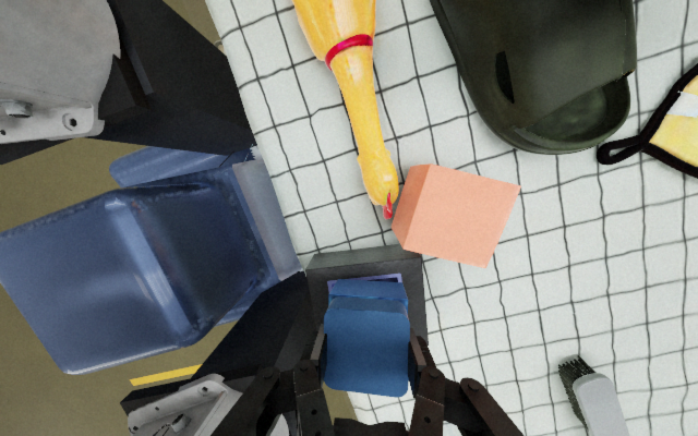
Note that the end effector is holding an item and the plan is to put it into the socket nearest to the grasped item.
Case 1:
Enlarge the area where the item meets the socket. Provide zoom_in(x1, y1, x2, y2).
zoom_in(300, 250, 460, 410)
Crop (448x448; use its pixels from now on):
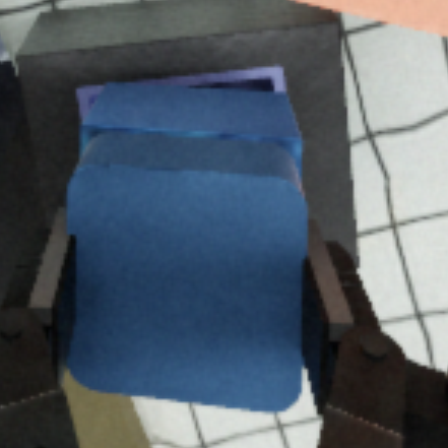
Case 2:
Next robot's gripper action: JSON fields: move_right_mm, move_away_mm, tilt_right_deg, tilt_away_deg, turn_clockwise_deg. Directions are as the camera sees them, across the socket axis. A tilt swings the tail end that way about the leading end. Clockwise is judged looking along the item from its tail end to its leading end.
{"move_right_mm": -0.6, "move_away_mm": 4.2, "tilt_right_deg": 4, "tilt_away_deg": 10, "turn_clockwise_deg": -8}
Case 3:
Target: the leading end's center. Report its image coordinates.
(192, 176)
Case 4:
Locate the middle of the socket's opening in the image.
(190, 169)
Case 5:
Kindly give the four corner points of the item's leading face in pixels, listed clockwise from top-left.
(105, 81), (287, 92), (283, 272), (103, 255)
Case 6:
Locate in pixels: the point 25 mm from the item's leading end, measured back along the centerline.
(189, 215)
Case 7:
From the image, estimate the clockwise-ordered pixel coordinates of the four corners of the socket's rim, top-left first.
(87, 96), (272, 76), (290, 239), (115, 254)
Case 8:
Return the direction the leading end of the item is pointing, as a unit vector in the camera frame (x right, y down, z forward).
[0.14, -0.04, 0.99]
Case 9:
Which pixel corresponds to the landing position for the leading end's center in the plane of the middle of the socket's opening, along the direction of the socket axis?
(191, 158)
